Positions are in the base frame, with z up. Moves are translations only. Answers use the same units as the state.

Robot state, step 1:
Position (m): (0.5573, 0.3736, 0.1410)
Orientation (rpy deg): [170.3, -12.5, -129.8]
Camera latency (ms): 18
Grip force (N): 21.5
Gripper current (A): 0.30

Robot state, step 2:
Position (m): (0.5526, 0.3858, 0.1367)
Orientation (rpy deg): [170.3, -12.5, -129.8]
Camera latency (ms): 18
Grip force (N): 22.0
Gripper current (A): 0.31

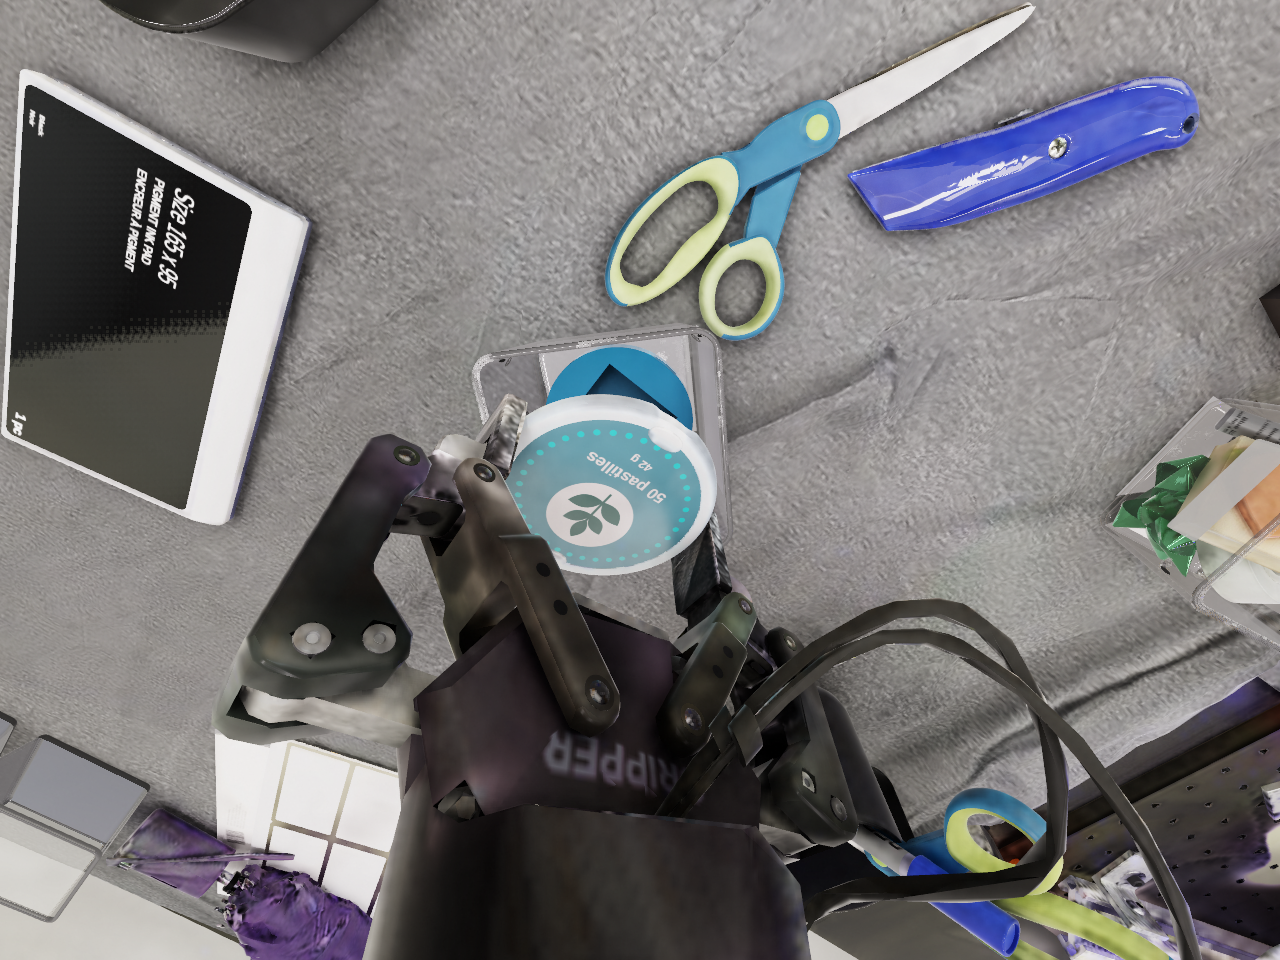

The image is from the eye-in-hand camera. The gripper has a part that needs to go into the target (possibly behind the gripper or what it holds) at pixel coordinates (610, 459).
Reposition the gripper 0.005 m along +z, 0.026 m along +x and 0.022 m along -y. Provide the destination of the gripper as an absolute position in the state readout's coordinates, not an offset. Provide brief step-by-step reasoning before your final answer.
Now at (0.5526, 0.3858, 0.1367)
Move by (0.0260, -0.0220, 0.0050)
x: 0.5526 + 0.0260 = 0.5786
y: 0.3858 - 0.0220 = 0.3638
z: 0.1367 + 0.0050 = 0.1417
So: (0.5786, 0.3638, 0.1417)
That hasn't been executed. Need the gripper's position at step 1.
(0.5573, 0.3736, 0.1410)
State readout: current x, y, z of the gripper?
(0.5526, 0.3858, 0.1367)
